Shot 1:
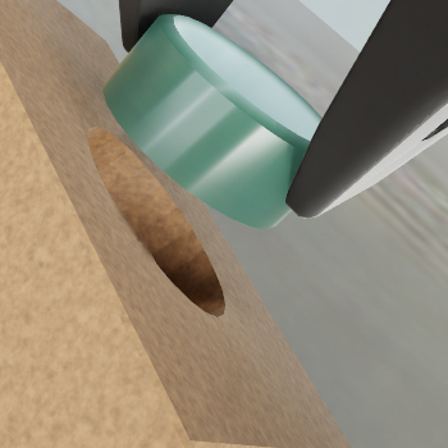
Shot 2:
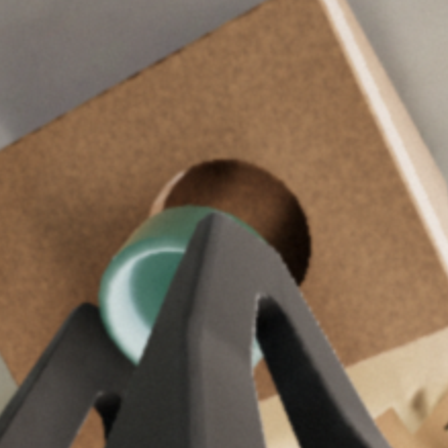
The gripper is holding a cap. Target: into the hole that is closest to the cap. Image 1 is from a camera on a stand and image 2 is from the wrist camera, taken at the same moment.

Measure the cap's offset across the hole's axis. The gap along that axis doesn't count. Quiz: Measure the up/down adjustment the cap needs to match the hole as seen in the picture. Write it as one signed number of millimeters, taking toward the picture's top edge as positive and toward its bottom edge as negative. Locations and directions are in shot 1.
-5 mm
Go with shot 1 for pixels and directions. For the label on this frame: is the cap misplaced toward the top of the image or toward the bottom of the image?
Top
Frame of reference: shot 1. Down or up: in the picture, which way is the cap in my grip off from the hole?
up
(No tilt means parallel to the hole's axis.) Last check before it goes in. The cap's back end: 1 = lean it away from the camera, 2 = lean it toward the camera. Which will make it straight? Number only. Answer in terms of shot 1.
1
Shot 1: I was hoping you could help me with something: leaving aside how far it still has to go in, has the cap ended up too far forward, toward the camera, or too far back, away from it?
forward
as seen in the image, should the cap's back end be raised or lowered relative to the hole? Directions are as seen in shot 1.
it should be lowered.
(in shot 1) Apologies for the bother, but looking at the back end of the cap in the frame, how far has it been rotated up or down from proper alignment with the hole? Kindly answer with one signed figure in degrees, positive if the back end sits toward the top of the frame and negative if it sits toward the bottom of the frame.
+13°
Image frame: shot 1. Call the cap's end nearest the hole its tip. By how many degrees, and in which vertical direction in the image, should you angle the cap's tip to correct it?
13° up
